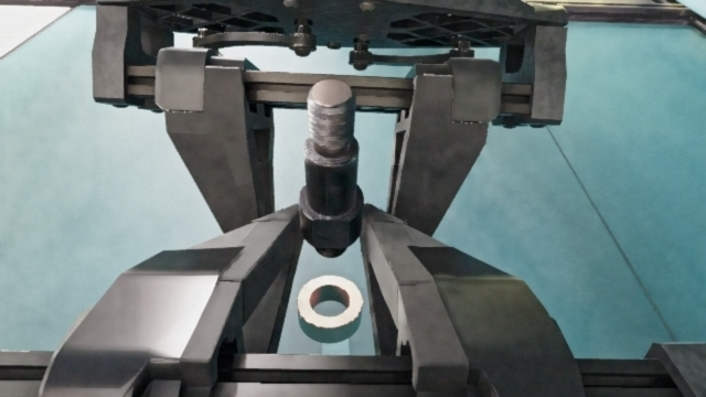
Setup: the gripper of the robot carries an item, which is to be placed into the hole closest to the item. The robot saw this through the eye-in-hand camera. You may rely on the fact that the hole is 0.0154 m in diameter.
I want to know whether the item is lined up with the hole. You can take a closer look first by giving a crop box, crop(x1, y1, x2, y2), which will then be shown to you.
crop(210, 100, 490, 380)
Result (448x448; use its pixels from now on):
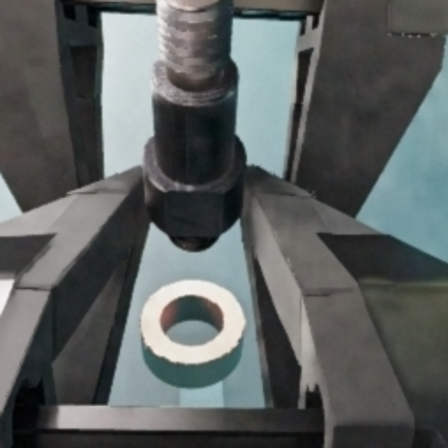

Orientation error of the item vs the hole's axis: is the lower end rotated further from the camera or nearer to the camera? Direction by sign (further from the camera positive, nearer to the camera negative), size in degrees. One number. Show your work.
Lower end at (193, 232)
50 mm back along its center line: (193, 65)
If it were straight, that would be at (192, 31)
The difference has a component of 29.7 px nearer to the camera
At about 3.07 px/mm, that's 29.7 / 3.07 = 9.7 mm
Its top leans asin(9.7 / 50) = 11° that way, so its lower end points further from the camera
=> 11

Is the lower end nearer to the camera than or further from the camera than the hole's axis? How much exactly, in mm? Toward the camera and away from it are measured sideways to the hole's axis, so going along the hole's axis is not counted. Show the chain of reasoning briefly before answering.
Lower end at (193, 232), hole at (192, 319)
Gap along the axis ≈ 28.0 mm
Pushed straight in, it lands at (193, 314)
Its miss has a component of 5.2 px further from the camera
Scale that way ≈ 3.32 px/mm
Offset = 5.2 / 3.32 = 1.6 mm
=> 1.6 mm further

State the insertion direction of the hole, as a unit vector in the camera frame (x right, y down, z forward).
[-0.03, 0.77, 0.64]

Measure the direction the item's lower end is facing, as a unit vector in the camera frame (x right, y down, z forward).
[-0.04, 0.63, 0.77]

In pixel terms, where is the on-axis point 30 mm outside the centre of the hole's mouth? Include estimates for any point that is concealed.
(191, 231)
